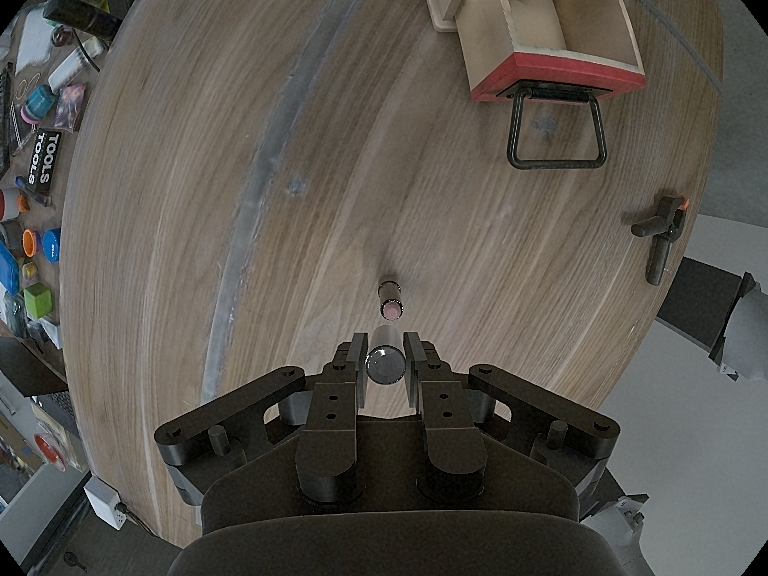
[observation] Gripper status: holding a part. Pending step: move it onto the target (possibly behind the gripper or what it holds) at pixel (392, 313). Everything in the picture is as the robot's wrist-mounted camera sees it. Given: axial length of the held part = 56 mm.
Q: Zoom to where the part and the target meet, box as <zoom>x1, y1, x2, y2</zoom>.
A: <zoom>340, 280, 440, 380</zoom>
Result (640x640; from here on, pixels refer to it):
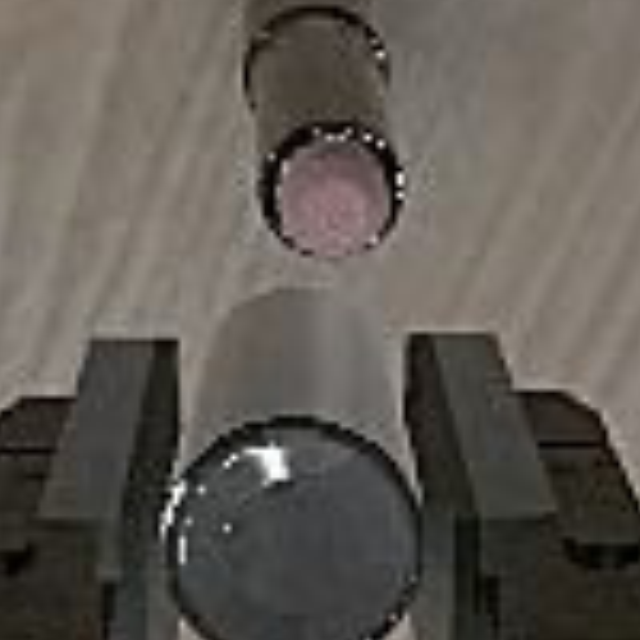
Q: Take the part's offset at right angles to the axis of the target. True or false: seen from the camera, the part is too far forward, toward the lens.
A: False
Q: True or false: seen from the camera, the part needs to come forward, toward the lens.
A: True
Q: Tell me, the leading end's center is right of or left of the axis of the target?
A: left
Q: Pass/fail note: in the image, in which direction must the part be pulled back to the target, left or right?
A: Right
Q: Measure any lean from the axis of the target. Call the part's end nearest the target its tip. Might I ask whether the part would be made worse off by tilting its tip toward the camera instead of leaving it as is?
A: No
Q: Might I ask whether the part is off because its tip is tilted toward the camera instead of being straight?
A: No
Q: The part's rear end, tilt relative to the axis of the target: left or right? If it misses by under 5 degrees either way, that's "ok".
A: ok
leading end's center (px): (295, 384)
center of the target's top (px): (335, 215)
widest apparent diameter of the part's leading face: 198 px
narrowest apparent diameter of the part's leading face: 191 px
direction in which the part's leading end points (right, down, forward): [0.01, -0.04, 1.00]
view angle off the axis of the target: 22 degrees
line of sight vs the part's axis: 12 degrees
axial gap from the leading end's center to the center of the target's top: 25.2 mm
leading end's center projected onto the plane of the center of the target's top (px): (287, 277)
